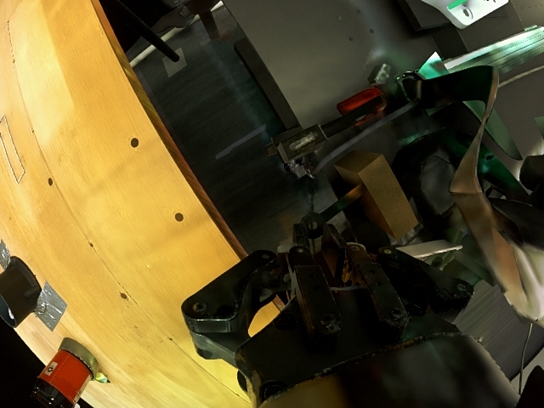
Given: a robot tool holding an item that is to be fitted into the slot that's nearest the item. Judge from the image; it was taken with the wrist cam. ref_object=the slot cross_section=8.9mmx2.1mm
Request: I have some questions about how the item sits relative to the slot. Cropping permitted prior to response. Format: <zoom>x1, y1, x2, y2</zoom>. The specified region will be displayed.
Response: <zoom>310, 130, 410, 230</zoom>
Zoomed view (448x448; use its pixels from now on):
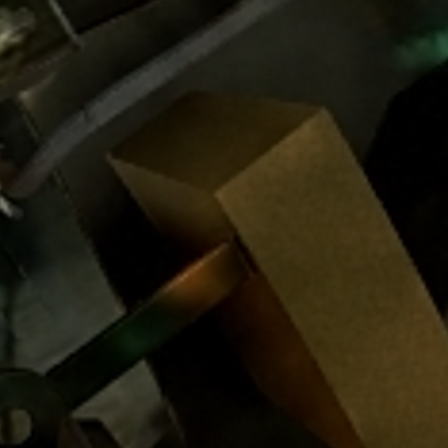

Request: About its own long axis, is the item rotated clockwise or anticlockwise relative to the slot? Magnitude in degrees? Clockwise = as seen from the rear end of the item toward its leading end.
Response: Unclear from this view: probably between 29° clockwise and 7° anticlockwise. I'd look again from closer, or from another side.

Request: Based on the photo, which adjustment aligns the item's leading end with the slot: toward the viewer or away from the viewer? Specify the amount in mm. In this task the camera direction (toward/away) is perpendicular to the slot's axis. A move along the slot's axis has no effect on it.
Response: Can't tell exactly from this view: somewhere between 7 mm toward and 6 mm away. I'd look again from closer, or from another side.

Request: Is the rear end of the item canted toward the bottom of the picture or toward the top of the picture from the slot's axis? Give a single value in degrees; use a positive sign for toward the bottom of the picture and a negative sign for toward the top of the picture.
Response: 0

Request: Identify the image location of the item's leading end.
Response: (239, 257)

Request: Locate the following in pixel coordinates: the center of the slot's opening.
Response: (243, 251)

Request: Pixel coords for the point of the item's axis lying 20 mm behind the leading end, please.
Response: (141, 333)

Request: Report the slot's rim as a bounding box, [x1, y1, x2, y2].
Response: [228, 230, 257, 273]

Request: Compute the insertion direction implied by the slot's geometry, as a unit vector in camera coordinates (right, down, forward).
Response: [0.79, -0.60, -0.13]

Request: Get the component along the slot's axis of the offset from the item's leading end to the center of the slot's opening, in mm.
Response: 2

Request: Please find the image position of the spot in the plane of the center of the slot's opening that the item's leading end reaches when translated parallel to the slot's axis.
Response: (248, 250)
